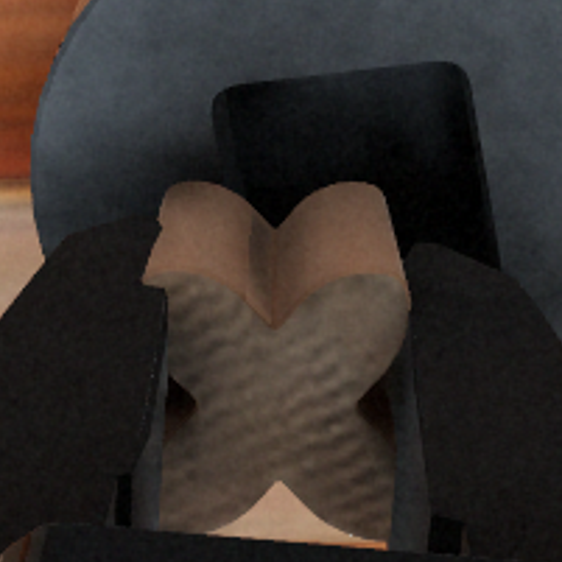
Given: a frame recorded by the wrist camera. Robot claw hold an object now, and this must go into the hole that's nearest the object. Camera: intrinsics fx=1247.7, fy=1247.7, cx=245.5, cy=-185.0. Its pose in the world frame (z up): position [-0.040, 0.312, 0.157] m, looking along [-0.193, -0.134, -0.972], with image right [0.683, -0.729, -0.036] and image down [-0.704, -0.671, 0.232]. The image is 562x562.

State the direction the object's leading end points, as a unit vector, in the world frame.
[-0.15, -0.13, -0.98]
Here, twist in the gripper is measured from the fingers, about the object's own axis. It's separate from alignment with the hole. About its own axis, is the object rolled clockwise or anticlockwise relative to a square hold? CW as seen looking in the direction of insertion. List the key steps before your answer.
Across its leading end, its midline runs from [164, 297] to [393, 292]
Square in the fingers, that would run from [165, 285] to [393, 304]
So it's rolled about 6° anticlockwise
Final answer: Anticlockwise
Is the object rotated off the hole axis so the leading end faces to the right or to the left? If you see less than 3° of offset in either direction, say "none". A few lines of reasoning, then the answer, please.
Leading end at [278, 294]
20 mm back along its center line: [278, 382]
If it were straight, that would be at [276, 422]
The difference has a component of 3.9 px to the right
At about 10.57 px/mm, that's 3.9 / 10.57 = 0.4 mm
Its tail end leans asin(0.4 / 20) = 1° that way, so its leading end points to the left
Final answer: none
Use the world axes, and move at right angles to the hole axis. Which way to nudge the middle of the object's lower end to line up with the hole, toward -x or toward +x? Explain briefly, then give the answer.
Move to the right ≈ 9.1 mm, along [0.72, -0.70, 0.00]
Move away from the viewer ≈ -10.5 mm, along [-0.70, -0.72, 0.00]
x: 9.1 × 0.72 + -10.5 × -0.7 = 13.9 mm
Final answer: +x
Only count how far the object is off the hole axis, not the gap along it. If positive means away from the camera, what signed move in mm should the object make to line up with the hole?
-10.5 mm
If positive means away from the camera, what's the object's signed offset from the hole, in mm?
+10.5 mm
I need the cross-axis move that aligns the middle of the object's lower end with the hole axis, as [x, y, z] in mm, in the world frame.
[13.8, 1.1, 0.0]
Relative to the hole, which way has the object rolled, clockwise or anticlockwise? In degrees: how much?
8° clockwise
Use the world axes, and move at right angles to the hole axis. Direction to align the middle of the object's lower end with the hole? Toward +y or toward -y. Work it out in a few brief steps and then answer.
Move to the right ≈ 9.1 mm, along [0.72, -0.70, 0.00]
Move away from the viewer ≈ -10.5 mm, along [-0.70, -0.72, 0.00]
y: 9.1 × -0.7 + -10.5 × -0.72 = 1.2 mm
Final answer: +y
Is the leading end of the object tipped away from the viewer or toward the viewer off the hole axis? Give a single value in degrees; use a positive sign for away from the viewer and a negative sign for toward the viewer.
+12
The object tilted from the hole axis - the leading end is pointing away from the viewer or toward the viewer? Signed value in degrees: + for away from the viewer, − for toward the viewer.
+12
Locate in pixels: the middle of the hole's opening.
[357, 192]
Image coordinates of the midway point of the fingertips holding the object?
[283, 321]
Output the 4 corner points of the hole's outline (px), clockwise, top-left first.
[205, 89], [470, 51], [504, 291], [252, 324]
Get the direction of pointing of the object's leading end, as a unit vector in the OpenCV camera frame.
[0.03, -0.03, 1.00]
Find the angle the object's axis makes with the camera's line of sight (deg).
23
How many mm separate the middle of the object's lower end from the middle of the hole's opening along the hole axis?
3.2 mm
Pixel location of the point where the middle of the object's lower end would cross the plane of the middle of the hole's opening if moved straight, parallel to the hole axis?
[279, 277]
